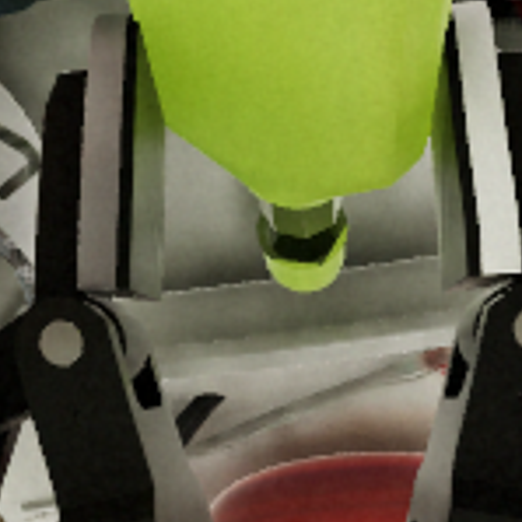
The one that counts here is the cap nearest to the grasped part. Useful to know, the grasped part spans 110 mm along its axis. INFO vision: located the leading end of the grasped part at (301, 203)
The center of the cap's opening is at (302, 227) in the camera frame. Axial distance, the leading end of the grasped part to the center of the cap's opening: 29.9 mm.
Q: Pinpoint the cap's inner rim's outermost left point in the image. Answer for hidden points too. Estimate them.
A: (264, 231)

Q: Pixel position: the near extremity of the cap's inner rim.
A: (306, 262)

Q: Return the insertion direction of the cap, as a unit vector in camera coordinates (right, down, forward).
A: [0.01, 0.53, 0.85]

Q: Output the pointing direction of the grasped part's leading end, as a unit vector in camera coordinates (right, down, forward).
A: [0.01, 0.62, 0.79]

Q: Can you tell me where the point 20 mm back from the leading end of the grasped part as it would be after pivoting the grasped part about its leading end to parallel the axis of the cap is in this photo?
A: (295, 148)

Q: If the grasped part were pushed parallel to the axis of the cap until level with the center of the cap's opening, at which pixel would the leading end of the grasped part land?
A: (307, 264)

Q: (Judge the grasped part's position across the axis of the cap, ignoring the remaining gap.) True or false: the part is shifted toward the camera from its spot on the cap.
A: True

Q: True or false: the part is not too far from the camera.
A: True

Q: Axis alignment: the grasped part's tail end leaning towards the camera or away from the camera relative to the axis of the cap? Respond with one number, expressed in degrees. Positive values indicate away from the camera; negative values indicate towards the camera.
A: +5.8

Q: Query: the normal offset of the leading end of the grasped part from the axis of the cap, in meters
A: 0.0087
